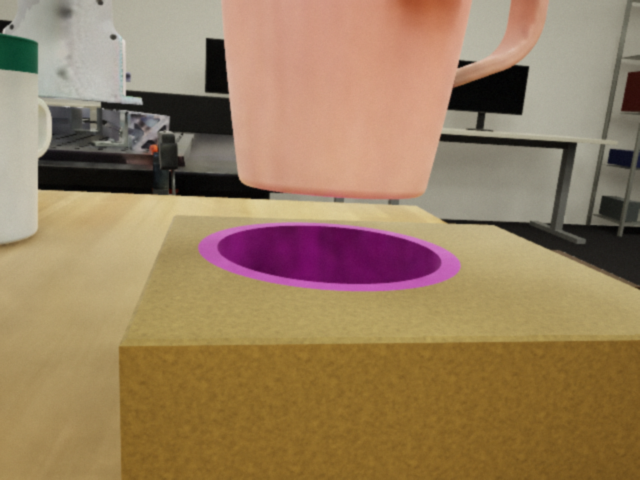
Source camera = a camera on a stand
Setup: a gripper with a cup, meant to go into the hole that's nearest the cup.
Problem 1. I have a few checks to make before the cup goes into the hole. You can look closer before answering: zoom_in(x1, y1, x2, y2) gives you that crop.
zoom_in(100, 0, 490, 390)
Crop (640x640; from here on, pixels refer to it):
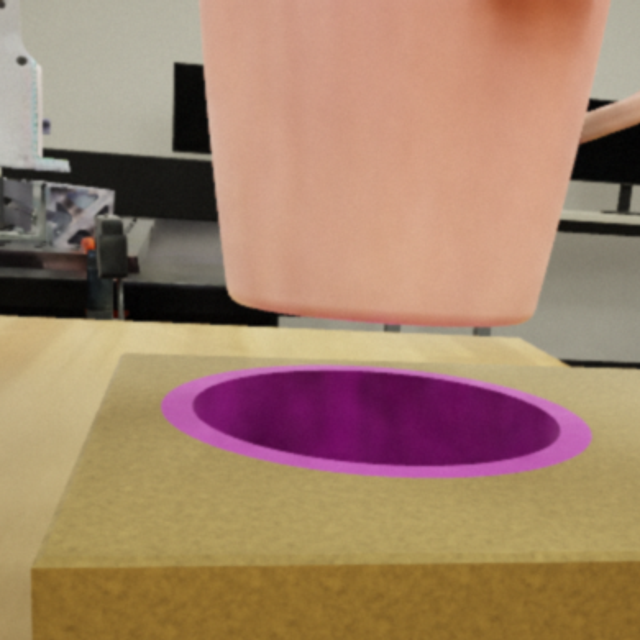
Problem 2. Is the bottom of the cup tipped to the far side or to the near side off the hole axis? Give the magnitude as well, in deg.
3° to the near side
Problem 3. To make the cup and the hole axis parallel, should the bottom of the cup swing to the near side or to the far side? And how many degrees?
3° to the far side
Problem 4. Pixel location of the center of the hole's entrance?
(376,409)
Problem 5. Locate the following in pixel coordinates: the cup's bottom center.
(379,310)
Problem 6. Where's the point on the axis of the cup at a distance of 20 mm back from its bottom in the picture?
(389,179)
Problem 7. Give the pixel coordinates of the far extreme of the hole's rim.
(378,372)
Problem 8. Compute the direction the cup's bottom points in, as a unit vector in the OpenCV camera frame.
[-0.07, 0.98, 0.17]
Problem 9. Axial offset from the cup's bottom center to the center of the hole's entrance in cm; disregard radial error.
1.6 cm
